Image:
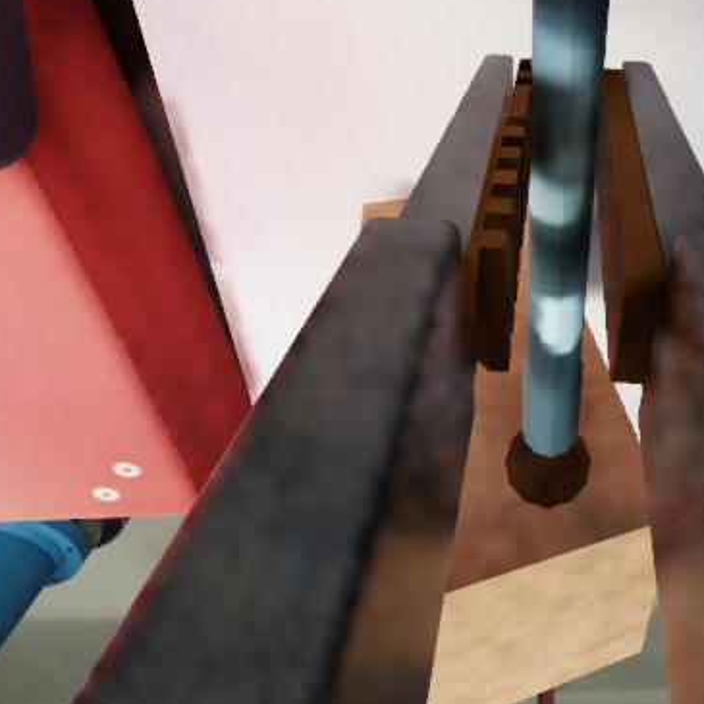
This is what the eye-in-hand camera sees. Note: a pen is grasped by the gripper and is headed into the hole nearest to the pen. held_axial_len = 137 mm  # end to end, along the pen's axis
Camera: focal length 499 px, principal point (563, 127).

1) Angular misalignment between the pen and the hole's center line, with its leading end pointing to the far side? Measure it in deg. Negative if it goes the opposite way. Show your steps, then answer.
Leading end at (550, 432)
50 mm back along its center line: (560, 226)
If it were straight, that would be at (562, 229)
The difference has a component of 2.4 px to the far side
At about 3.86 px/mm, that's 2.4 / 3.86 = 0.6 mm
Its tail end leans asin(0.6 / 50) = 1° that way, so its leading end points to the near side
Answer: -1
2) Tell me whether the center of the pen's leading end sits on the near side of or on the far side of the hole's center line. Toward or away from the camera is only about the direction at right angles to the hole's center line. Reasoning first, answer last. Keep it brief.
Leading end at (550, 432), hole at (548, 460)
Gap along the axis ≈ 1.9 mm
Pushed straight in, it lands at (549, 438)
Its miss has a component of 21.8 px to the far side
Scale that way ≈ 5.11 px/mm
Offset = 21.8 / 5.11 = 4.3 mm
Answer: far side
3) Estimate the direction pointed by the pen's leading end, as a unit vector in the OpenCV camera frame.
[-0.04, 0.91, 0.42]
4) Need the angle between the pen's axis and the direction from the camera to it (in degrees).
34 degrees
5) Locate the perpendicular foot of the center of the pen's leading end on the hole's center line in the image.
(548, 454)
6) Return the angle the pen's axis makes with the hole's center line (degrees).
1 degree
